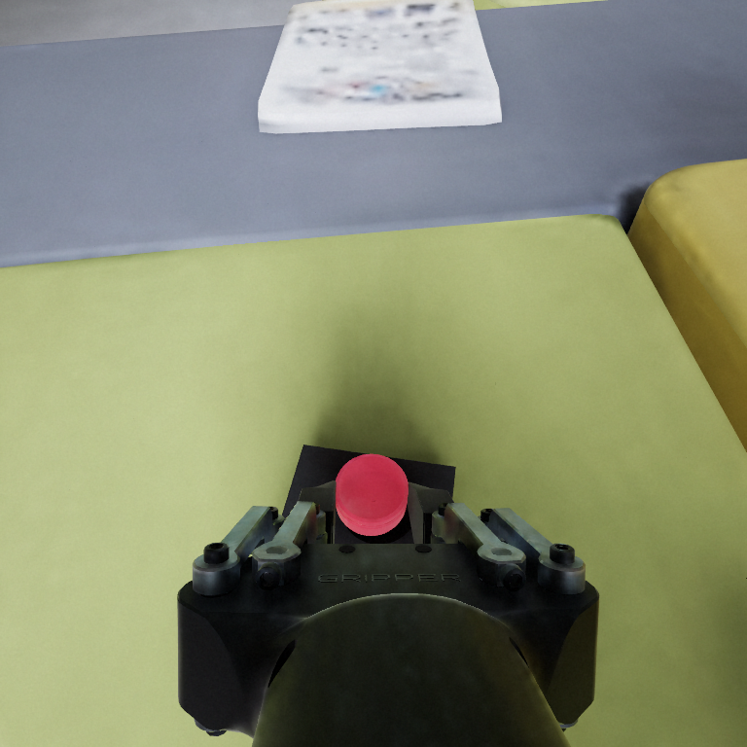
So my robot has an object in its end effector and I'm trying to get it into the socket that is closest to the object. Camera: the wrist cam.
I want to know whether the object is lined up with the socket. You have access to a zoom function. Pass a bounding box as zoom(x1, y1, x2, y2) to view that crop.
zoom(300, 400, 490, 590)
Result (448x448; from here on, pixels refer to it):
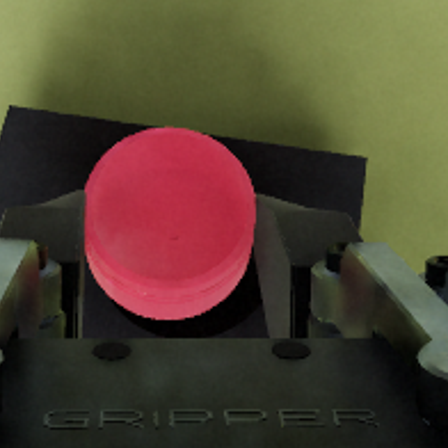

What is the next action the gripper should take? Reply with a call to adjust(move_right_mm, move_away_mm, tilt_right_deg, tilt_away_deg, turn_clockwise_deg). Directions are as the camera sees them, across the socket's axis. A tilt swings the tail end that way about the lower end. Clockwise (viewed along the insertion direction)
adjust(3.6, -0.9, -4, 1, 0)
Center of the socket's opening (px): [187, 249]
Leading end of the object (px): [167, 243]
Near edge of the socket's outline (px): [197, 339]
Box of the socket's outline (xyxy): [97, 167, 277, 339]
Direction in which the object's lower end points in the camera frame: [-0.02, 0.60, 0.80]
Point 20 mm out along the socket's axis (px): [183, 205]
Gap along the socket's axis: 2.2 mm
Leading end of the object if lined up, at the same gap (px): [186, 245]
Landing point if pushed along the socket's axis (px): [168, 247]
